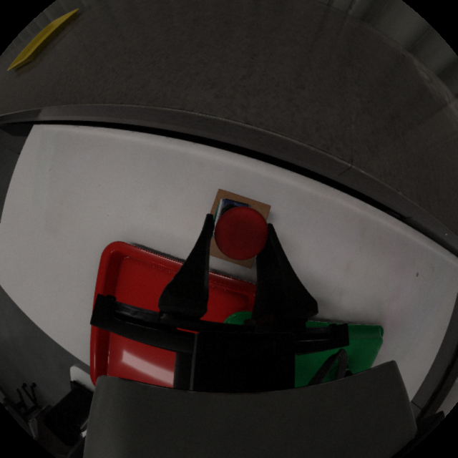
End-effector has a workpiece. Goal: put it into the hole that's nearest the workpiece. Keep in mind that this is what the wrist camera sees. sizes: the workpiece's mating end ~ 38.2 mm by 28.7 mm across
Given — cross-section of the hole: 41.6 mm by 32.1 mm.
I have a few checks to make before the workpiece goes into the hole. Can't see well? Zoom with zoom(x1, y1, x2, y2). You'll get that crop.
zoom(190, 150, 290, 250)
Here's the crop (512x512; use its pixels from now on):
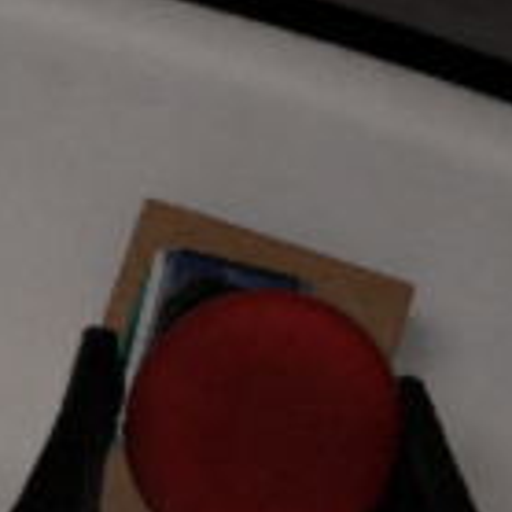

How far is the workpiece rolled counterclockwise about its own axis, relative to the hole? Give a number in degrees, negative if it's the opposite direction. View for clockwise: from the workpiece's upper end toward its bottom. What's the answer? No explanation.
5

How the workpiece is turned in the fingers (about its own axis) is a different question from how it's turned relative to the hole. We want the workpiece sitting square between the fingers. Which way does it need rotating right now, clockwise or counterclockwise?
It needs rotating counterclockwise, by 3°.

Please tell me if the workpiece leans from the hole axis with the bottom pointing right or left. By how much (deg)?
left, 7°

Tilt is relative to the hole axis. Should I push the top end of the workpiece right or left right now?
Left

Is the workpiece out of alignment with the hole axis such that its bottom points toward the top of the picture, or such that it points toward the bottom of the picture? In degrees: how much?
up, 17°

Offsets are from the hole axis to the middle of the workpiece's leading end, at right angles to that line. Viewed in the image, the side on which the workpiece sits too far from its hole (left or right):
Right

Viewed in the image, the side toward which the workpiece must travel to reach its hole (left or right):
Left
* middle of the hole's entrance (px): (188, 369)
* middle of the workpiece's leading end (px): (204, 349)
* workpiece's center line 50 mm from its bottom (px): (244, 401)
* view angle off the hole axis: 7°
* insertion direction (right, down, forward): [0.00, 0.08, 1.00]
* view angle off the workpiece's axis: 12°

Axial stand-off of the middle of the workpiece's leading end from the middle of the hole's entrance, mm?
Unclear when looking along the axis: about 29 to 54 mm. A side view would help.
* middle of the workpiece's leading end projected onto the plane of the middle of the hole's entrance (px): (203, 371)
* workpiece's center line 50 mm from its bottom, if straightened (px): (205, 304)
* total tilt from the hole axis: 18°
